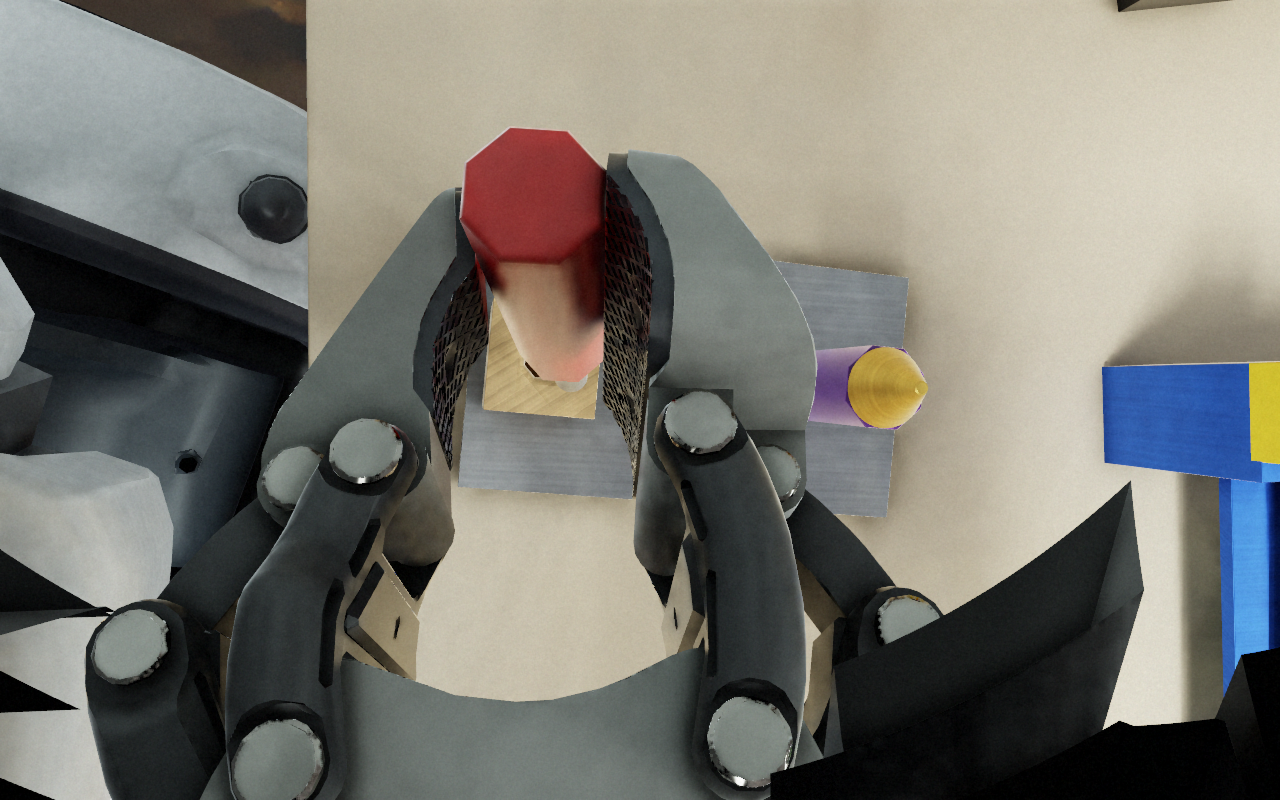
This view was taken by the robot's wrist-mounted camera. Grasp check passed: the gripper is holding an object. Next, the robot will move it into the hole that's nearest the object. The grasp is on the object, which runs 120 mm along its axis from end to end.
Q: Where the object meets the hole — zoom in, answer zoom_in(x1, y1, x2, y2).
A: zoom_in(500, 320, 640, 460)
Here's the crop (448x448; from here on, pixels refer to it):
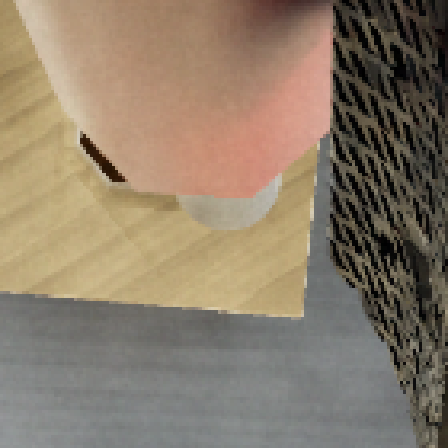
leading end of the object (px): (227, 180)
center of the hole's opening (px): (143, 124)
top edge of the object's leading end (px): (227, 128)
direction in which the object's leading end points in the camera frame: [-0.04, 0.16, 0.99]

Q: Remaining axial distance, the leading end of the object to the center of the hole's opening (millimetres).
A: Can't tell exactly from nearly end-on: roughly 7 to 32 mm. A side view would settle it.
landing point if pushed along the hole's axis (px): (212, 181)
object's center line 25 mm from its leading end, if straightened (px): (265, 177)

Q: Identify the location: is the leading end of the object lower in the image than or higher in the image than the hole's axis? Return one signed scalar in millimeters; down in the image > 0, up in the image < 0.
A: 4.7

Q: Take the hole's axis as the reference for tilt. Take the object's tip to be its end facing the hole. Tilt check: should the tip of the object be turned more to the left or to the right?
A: left

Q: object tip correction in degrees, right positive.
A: -8

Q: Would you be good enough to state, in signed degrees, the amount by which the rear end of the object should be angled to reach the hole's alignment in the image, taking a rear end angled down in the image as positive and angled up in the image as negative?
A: +11°
